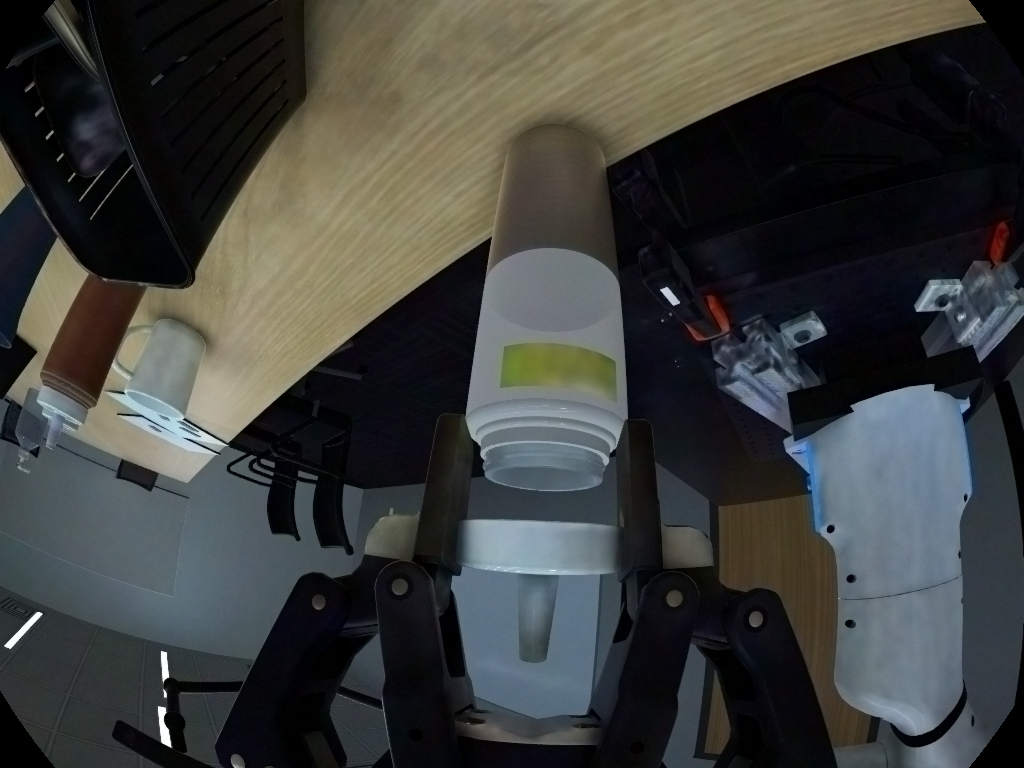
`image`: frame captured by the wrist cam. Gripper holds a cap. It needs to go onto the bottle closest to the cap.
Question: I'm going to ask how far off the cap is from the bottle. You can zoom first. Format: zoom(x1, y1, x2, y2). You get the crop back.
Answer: zoom(360, 360, 690, 690)
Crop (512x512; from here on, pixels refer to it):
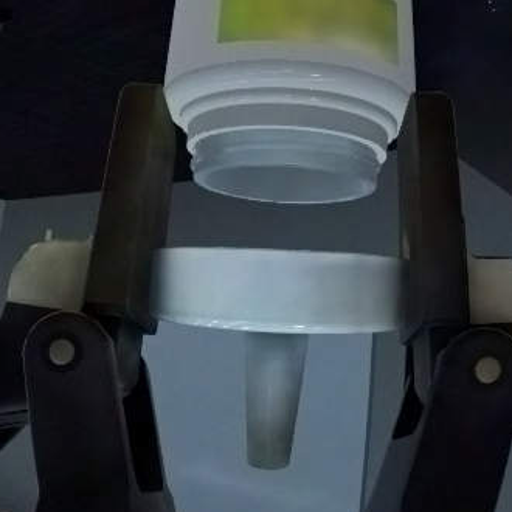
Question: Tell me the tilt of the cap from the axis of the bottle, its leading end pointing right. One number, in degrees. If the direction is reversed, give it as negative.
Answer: -0.8
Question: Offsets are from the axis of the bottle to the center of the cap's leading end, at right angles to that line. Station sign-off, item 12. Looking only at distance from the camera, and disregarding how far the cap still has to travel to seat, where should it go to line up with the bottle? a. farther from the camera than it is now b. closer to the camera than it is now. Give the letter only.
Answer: a
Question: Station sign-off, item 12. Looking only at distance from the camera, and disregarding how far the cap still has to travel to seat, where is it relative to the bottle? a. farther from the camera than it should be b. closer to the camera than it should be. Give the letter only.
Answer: b
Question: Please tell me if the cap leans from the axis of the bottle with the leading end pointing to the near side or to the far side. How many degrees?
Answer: 2.1 degrees to the near side
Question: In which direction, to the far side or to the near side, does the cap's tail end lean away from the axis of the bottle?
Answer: far side
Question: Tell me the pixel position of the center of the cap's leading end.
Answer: (280, 258)
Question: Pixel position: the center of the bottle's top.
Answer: (284, 186)
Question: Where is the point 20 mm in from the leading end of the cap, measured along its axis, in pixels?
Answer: (273, 383)
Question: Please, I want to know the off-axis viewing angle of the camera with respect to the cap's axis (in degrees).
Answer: 86.4
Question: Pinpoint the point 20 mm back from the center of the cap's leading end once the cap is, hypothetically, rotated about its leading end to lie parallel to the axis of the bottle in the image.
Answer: (271, 384)
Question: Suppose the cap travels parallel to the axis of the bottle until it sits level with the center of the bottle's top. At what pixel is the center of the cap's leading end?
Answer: (286, 167)
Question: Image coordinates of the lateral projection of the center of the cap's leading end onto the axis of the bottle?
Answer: (279, 266)
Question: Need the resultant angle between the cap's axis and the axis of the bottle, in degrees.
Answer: 2.3
